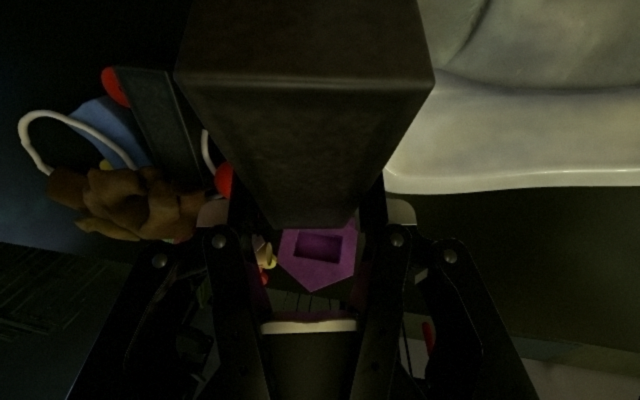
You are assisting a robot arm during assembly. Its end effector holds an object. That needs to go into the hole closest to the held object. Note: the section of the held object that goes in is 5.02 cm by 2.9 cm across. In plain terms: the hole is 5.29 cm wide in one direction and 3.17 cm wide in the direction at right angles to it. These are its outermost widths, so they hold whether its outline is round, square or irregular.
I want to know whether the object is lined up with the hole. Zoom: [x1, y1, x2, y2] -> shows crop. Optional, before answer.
[100, 0, 470, 370]
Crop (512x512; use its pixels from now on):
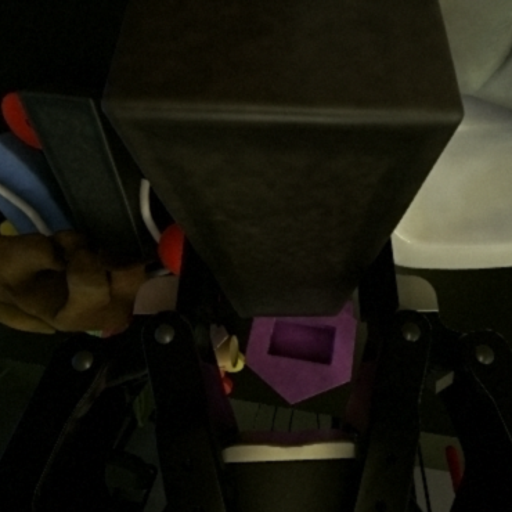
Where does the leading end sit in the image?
(289, 290)
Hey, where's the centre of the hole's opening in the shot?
(302, 340)
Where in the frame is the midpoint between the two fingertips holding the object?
(289, 203)
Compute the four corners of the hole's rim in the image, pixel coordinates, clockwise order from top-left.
(274, 315), (336, 326), (331, 365), (266, 354)
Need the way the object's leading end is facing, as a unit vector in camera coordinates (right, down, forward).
[-0.04, 0.34, 0.94]
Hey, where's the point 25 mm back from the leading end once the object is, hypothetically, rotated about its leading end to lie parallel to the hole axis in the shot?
(290, 272)
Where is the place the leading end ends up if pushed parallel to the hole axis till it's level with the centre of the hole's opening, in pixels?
(289, 330)
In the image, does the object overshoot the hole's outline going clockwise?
No.
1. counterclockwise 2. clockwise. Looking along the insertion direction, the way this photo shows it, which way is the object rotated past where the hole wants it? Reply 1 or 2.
1
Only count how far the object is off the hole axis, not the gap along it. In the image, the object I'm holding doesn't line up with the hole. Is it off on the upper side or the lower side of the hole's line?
upper
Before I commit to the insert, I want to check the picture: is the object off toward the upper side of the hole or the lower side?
It's off toward the upper side in the picture.
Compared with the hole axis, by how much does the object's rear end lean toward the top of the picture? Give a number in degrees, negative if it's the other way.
-1
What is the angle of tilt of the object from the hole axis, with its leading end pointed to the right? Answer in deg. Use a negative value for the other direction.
0
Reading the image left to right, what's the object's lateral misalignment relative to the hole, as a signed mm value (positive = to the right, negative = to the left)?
-10.7 mm
